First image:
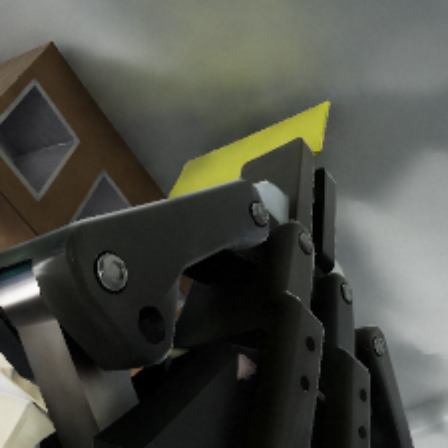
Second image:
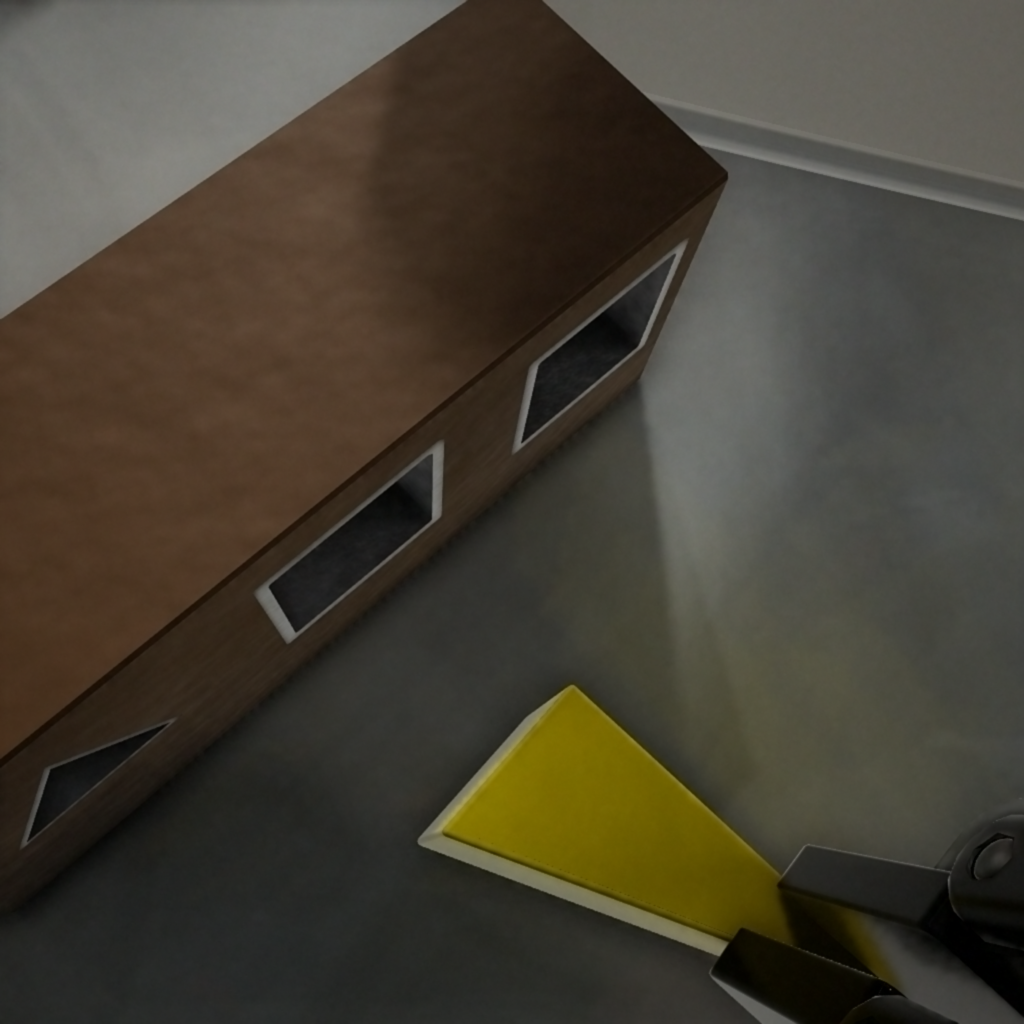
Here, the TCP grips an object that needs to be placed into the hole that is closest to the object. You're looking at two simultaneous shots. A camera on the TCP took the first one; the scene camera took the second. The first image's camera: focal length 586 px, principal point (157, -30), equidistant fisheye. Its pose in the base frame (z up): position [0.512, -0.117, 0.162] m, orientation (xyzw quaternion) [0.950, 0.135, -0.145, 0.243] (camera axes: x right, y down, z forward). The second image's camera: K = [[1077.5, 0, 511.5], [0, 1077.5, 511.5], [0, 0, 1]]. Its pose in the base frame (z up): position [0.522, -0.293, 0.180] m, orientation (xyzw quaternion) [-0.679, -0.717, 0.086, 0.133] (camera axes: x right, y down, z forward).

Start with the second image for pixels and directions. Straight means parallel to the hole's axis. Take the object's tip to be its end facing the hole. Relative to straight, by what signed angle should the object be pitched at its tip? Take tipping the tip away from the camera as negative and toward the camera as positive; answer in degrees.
-5°
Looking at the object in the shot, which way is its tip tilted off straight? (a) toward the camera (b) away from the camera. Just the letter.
a
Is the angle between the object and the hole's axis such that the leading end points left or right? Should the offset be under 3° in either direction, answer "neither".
Left
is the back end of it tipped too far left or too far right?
right
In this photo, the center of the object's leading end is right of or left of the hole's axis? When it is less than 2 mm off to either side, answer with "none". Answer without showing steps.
Left
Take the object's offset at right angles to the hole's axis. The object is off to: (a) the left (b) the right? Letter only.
a
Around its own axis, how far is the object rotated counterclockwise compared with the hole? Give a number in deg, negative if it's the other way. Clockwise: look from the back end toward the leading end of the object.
-6
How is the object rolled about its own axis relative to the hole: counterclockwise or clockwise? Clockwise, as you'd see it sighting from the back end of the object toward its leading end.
Clockwise
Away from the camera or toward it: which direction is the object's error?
Away from the camera.
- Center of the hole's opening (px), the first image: (107, 226)
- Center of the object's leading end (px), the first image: (193, 210)
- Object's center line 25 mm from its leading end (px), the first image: (252, 190)
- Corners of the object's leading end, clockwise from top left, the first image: (186, 161), (222, 209), (201, 260), (160, 209)
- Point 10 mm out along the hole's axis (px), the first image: (127, 223)
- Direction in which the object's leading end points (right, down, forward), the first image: [-0.75, 0.47, 0.46]
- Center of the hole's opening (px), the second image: (359, 549)
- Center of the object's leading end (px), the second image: (489, 766)
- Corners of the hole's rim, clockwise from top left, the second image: (267, 586), (433, 450), (432, 519), (296, 634)
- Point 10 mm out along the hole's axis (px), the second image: (407, 602)
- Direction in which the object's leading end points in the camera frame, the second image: [-0.73, -0.68, 0.09]
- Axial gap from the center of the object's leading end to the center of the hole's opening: 33.4 mm
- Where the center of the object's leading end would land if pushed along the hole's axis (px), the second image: (332, 589)
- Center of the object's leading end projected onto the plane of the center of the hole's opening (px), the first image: (123, 221)
